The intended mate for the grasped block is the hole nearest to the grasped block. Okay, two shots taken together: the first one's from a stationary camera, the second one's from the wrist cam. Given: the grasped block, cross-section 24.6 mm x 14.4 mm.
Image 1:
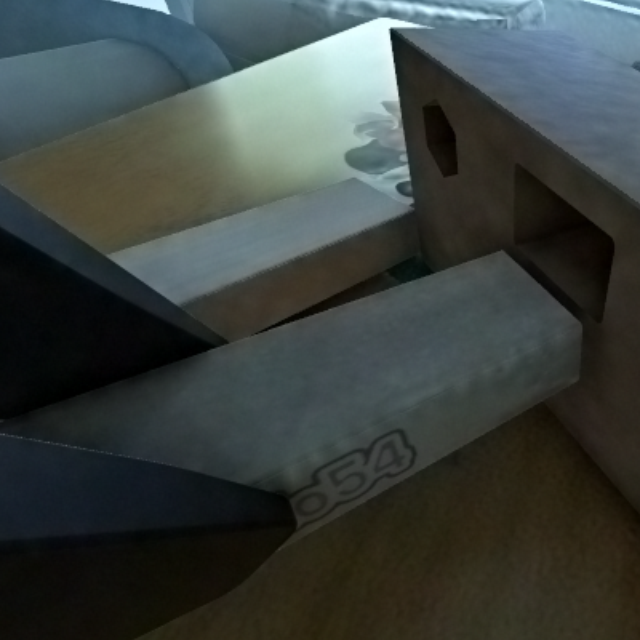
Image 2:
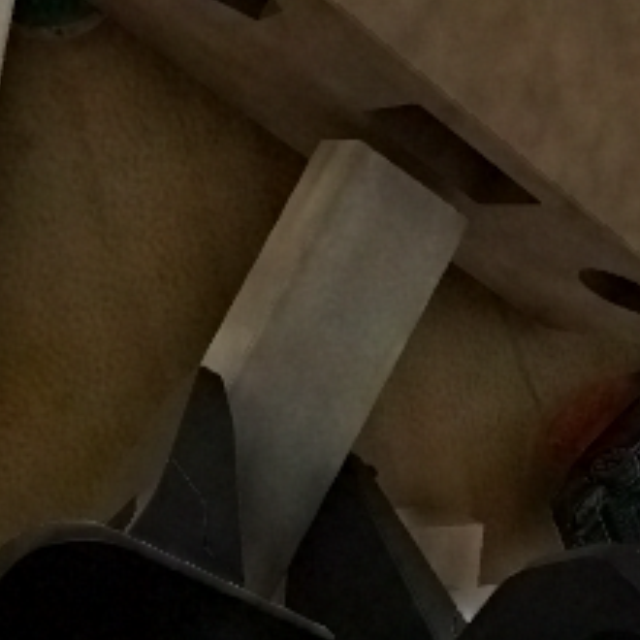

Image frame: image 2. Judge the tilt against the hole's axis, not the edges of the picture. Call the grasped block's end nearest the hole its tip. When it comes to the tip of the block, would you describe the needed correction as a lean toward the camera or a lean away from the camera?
Away
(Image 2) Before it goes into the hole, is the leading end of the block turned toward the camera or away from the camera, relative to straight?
toward
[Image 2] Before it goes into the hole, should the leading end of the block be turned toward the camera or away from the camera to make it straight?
away
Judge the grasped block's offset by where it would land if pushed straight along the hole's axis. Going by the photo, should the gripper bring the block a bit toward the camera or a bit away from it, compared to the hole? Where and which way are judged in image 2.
A bit toward the camera, 13 mm.
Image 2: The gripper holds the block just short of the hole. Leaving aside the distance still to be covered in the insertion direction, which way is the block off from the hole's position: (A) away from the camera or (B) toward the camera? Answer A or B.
A
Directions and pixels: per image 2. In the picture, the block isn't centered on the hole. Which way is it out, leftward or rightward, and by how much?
Leftward, 6 mm
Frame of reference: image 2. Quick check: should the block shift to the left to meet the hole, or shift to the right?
It should shift to the right.
